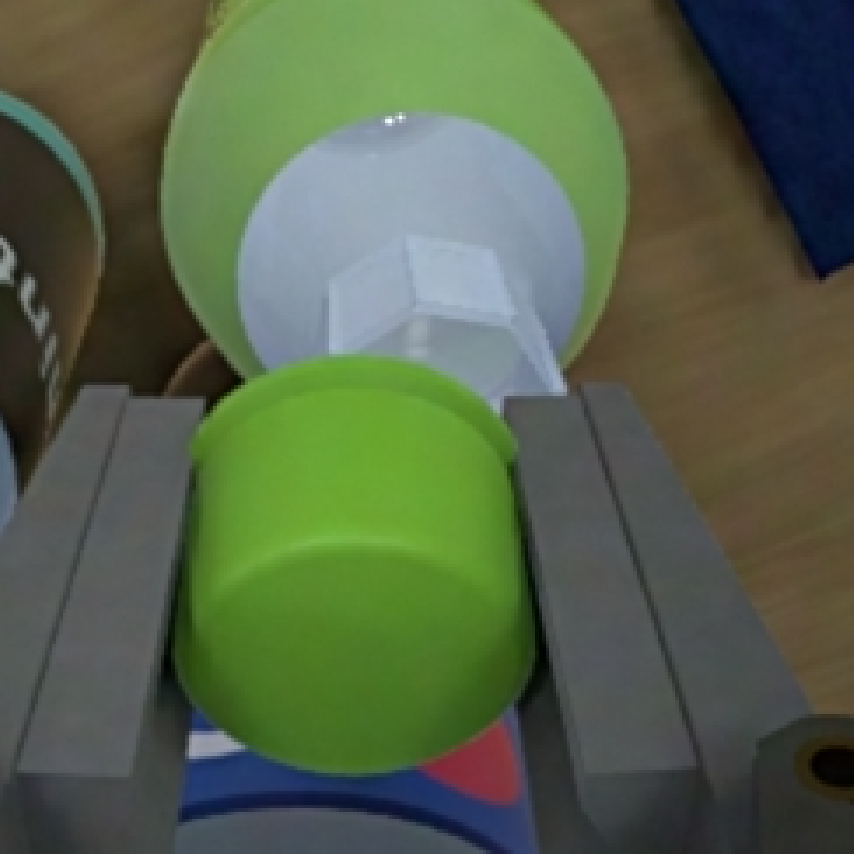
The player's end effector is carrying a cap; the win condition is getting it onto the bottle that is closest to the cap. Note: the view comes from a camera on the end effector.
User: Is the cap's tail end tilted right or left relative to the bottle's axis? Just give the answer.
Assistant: left
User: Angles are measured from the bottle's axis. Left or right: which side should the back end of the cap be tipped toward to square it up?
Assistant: Right
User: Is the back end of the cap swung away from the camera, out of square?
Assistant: Yes
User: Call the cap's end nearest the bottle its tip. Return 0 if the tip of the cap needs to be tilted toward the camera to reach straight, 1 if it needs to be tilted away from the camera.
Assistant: 1
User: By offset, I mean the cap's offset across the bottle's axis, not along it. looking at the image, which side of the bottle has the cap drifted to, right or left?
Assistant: left
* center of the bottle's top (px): [439, 416]
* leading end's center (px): [353, 500]
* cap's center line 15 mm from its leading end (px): [354, 608]
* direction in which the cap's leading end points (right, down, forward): [0.02, -0.43, 0.90]
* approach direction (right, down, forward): [0.00, -0.30, 0.96]
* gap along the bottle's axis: 15.0 mm
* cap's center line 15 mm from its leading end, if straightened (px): [359, 588]
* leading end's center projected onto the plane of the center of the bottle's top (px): [348, 427]
